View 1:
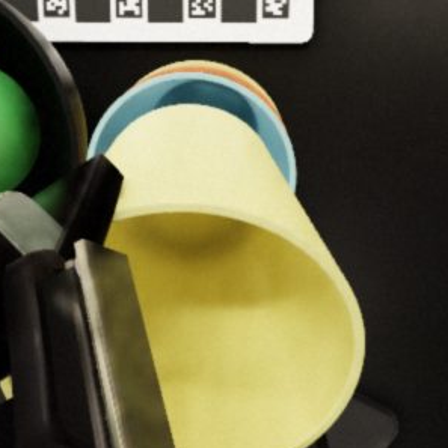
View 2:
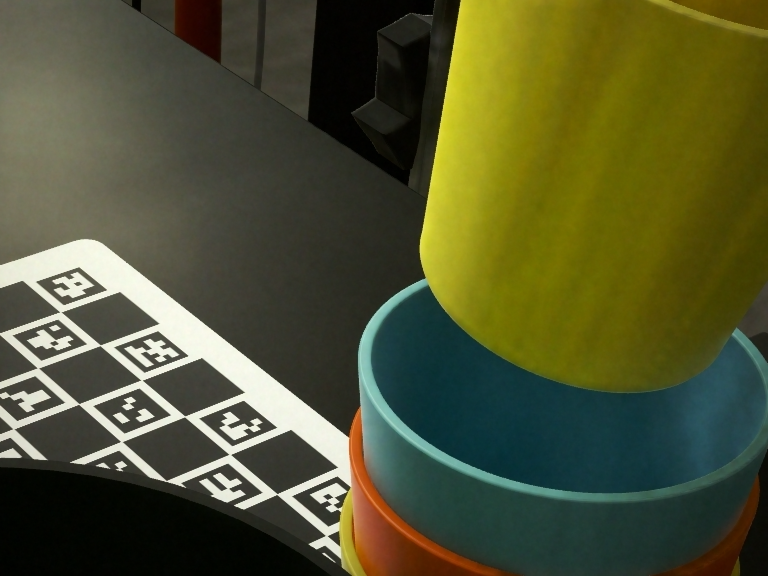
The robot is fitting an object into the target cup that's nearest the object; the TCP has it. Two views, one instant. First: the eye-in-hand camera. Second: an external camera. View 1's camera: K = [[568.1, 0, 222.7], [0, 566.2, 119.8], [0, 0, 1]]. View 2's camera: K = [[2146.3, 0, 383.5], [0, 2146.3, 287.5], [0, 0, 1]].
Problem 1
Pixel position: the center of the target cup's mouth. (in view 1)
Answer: (190, 177)
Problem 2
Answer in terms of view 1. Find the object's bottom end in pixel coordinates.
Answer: (189, 181)
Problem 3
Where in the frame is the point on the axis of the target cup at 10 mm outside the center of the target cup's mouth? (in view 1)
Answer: (187, 185)
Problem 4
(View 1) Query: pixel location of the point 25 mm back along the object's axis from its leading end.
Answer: (187, 220)
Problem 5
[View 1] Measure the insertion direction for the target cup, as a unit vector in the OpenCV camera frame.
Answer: [0.03, -0.20, 0.98]
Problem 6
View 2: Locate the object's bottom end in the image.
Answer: (571, 290)
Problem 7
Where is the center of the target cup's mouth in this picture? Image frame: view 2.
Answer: (568, 370)
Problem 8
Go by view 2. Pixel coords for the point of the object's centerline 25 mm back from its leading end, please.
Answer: (614, 181)
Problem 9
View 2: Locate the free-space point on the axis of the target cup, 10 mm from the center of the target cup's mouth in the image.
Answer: (575, 324)
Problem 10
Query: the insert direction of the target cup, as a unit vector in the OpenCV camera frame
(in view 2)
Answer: [-0.08, 0.84, 0.53]
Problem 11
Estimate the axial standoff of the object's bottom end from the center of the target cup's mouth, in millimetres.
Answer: 15.4
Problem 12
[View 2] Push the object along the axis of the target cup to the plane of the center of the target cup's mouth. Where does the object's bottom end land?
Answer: (560, 360)
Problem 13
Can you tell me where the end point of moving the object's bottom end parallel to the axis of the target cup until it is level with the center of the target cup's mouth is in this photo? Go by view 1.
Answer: (193, 168)
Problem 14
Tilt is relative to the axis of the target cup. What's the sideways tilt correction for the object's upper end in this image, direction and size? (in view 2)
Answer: Left, 10°
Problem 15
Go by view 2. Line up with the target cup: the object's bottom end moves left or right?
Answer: Right
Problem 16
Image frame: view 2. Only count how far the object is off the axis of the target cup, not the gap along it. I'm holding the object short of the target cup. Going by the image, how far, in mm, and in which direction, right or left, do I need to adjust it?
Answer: 1.8 mm, right
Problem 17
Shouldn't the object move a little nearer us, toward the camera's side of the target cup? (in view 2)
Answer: Yes
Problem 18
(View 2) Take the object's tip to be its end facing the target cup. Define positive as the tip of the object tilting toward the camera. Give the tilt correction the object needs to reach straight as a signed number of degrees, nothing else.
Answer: 4
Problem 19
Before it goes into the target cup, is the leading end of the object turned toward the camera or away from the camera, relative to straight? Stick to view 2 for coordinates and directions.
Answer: away
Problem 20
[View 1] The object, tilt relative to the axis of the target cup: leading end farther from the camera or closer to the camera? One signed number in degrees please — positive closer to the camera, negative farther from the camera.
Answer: 9
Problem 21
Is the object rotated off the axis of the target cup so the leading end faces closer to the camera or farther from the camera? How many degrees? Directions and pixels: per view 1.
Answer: 9° closer
